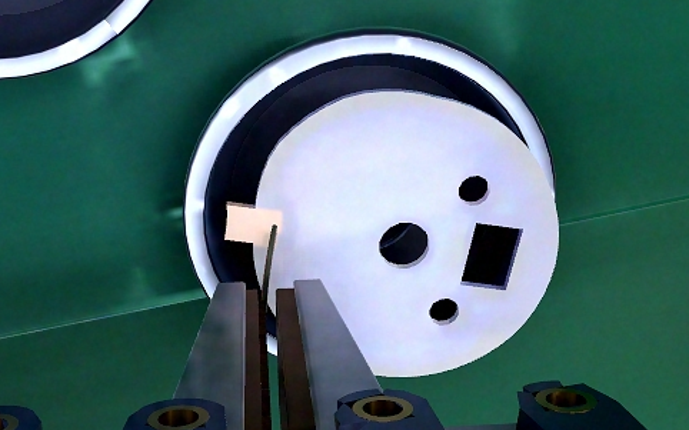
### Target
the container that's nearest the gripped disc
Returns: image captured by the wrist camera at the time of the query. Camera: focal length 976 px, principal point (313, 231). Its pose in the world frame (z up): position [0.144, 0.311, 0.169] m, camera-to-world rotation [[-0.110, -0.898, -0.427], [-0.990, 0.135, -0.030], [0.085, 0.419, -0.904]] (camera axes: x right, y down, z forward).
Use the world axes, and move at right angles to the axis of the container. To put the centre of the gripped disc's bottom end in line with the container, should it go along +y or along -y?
+y
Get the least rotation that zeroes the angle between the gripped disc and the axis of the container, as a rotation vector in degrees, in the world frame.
[1, -1, 0]
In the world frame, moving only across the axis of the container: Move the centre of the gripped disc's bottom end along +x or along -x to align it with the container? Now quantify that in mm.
+x, 3.7 mm
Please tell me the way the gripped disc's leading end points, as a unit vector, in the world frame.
[-0.02, -0.01, -1.00]
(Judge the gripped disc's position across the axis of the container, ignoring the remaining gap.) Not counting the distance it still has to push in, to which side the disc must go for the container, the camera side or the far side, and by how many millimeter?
To the camera side, 4.2 mm.
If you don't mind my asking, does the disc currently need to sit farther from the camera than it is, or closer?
closer
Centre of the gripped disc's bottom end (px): (391, 242)
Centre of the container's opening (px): (371, 217)
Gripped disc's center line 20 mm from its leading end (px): (409, 295)
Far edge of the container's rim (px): (419, 349)
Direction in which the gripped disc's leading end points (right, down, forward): [-0.07, -0.41, 0.91]
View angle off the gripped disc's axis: 26 degrees
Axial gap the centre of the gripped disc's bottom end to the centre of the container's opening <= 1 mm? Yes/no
No
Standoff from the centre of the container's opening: 3.6 mm
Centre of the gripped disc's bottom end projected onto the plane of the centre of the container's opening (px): (388, 234)
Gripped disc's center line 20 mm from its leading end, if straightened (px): (411, 297)
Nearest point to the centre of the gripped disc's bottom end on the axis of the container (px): (374, 225)
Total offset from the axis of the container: 4.5 mm
